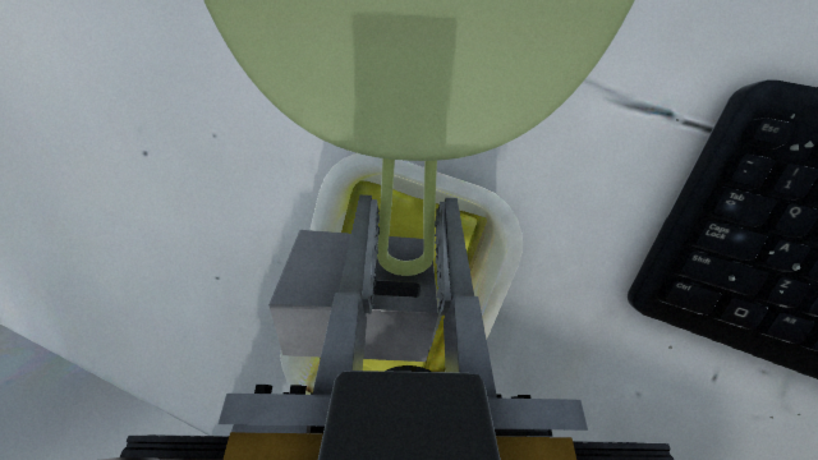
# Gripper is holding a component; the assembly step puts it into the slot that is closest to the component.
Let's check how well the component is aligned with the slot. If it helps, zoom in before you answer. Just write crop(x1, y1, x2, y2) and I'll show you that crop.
crop(210, 80, 490, 360)
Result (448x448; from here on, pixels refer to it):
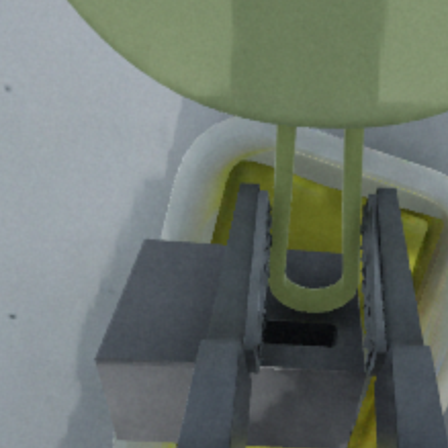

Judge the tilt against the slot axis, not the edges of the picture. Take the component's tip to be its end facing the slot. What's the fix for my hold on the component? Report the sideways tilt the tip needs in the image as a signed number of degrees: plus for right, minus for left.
-4°

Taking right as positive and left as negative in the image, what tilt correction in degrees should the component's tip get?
-4°

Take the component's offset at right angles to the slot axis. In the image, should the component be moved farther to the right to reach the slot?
No

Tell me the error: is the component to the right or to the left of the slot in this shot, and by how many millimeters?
To the right, 5 millimeters

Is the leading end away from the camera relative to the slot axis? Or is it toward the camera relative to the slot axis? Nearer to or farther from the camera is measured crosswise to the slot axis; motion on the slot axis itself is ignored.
away

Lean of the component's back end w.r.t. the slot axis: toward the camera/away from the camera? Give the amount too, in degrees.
5° away

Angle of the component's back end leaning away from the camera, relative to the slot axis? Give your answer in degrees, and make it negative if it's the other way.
5
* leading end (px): (312, 306)
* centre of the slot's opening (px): (291, 332)
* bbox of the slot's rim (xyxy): [243, 318, 338, 347]
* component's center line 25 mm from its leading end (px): (315, 229)
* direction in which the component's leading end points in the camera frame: [-0.04, 0.83, 0.56]
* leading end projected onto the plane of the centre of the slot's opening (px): (312, 311)
